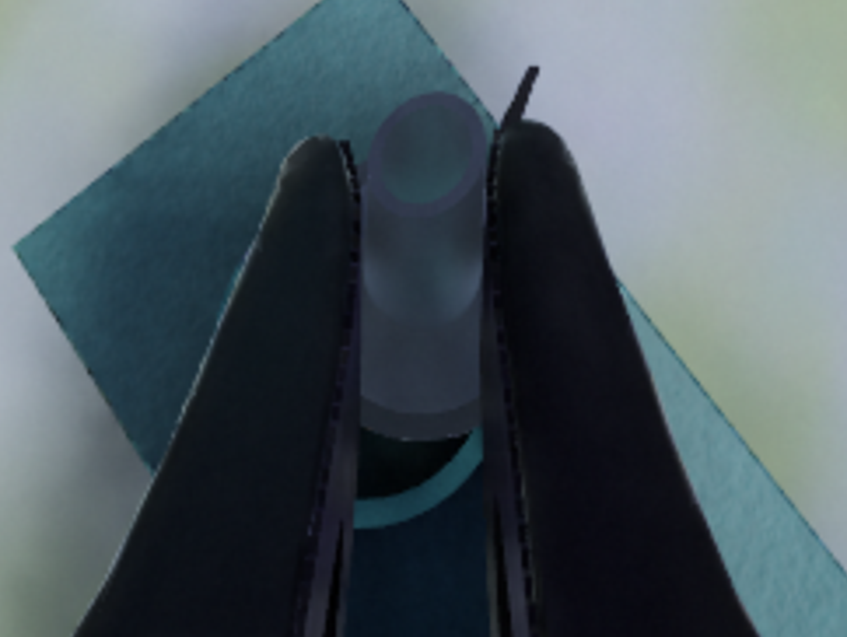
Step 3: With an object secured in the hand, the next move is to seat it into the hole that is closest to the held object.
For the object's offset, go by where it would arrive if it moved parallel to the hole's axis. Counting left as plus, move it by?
4.4 mm
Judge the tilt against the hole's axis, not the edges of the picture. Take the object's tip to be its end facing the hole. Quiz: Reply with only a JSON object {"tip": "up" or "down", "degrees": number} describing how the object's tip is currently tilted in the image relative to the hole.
{"tip": "down", "degrees": 5.4}
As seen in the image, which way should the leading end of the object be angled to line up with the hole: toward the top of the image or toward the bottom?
top
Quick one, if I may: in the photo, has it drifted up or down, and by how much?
Up, 4.1 mm
